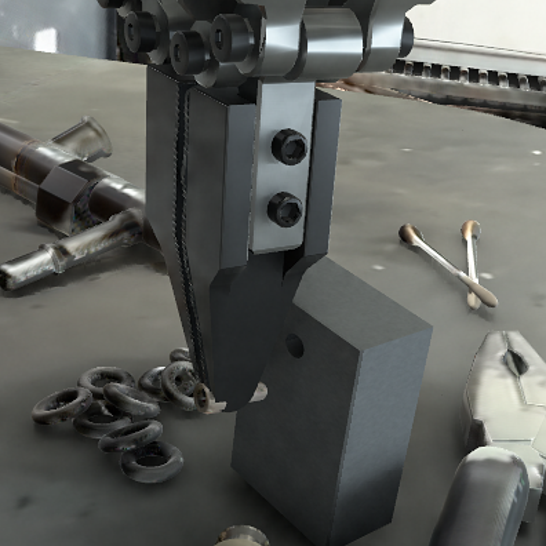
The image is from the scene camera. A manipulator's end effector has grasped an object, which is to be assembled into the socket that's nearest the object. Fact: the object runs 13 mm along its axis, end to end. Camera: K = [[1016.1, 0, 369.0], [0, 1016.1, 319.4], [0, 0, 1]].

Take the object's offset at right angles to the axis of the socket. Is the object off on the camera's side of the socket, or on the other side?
the camera's side
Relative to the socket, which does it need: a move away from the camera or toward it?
away
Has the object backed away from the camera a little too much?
No
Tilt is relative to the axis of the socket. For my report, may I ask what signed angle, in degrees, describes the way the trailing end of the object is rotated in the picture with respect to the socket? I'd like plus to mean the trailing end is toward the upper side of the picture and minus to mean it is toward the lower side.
+10.4°
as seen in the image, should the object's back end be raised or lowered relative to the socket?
it should be lowered.
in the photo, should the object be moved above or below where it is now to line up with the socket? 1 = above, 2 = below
1
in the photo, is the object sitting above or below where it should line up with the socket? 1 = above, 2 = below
2
